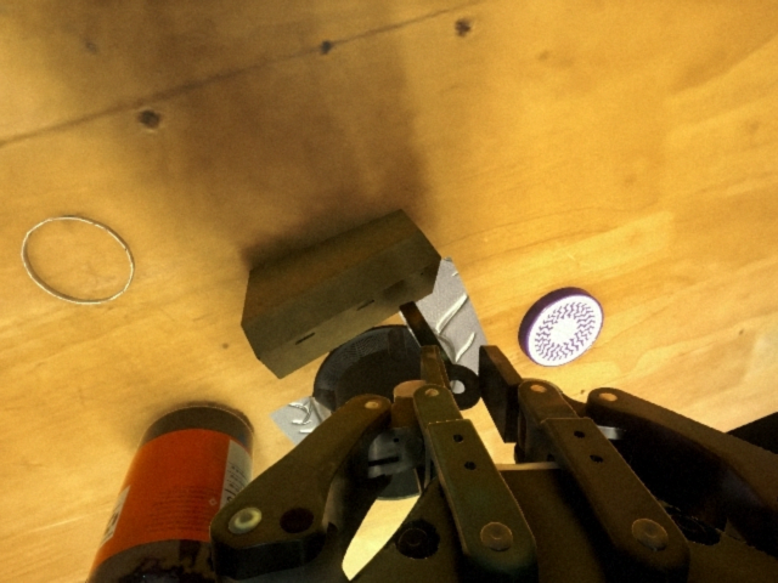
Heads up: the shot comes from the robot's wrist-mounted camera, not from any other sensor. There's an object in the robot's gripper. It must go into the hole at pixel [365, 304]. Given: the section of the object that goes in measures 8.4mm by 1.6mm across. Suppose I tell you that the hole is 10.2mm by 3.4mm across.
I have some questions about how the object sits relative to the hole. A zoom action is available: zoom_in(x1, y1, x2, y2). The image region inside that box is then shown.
zoom_in(310, 220, 450, 360)
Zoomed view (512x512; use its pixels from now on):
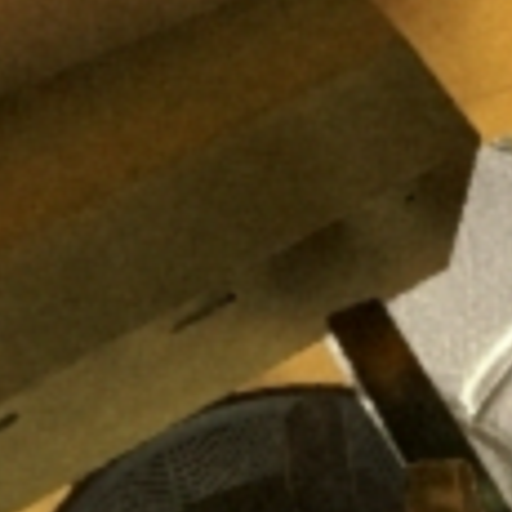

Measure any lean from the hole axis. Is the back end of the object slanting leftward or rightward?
It slants leftward.

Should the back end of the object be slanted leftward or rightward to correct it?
It should be slanted rightward.

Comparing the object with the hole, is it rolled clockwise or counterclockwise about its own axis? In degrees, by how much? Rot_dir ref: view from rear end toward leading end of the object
Can't tell exactly from this view: probably between 13° clockwise and 20° counterclockwise. A closer look or another angle would help.

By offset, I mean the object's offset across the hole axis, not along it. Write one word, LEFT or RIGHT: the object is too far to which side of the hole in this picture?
RIGHT

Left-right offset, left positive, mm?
-16.6 mm

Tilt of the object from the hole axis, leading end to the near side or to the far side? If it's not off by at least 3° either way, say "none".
far side
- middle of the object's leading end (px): [351, 306]
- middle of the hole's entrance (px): [204, 311]
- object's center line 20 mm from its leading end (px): [424, 424]
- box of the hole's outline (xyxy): [171, 291, 237, 334]
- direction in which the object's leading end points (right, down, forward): [-0.43, -0.72, 0.54]
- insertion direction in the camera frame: [-0.52, -0.78, 0.35]
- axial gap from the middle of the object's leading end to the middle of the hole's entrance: 9.6 mm
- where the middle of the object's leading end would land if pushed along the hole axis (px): [313, 250]
